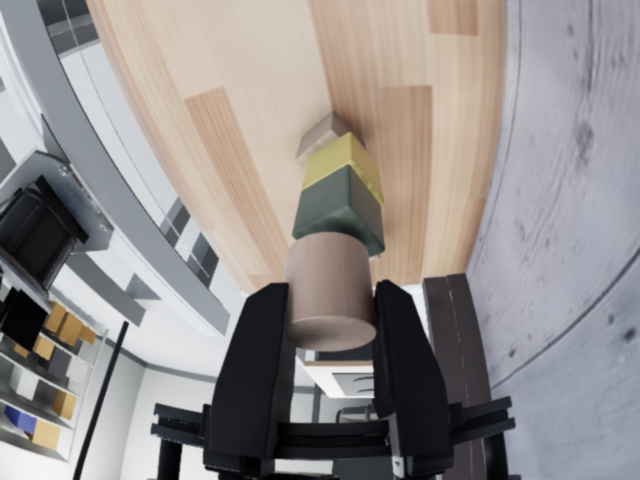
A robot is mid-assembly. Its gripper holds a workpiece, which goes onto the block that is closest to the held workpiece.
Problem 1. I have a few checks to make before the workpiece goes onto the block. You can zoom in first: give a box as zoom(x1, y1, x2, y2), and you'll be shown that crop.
zoom(190, 170, 430, 410)
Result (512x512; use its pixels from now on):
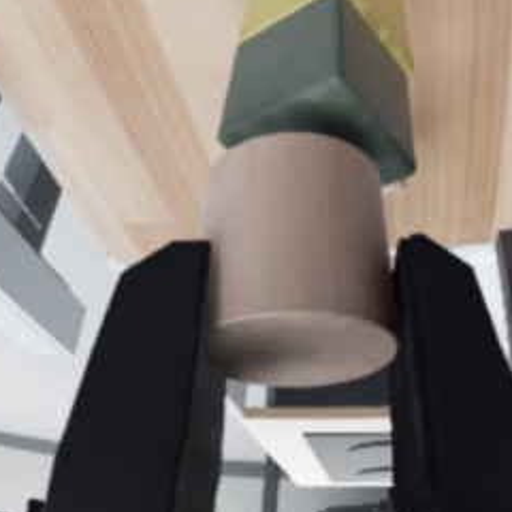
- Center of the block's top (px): [319, 159]
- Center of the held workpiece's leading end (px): [293, 190]
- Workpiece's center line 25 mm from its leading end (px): [295, 333]
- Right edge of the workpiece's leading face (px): [379, 189]
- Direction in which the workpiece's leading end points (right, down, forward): [0.00, -0.76, 0.65]
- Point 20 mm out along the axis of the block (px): [315, 255]
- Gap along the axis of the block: 10.0 mm
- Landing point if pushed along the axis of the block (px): [296, 145]
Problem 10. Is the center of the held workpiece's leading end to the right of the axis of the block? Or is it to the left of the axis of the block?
Left
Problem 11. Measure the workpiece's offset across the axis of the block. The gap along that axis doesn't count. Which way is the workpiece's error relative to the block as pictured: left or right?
Left
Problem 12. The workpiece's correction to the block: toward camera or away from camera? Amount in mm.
Away from camera, 3.5 mm.
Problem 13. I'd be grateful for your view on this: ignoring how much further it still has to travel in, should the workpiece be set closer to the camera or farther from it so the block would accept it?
farther
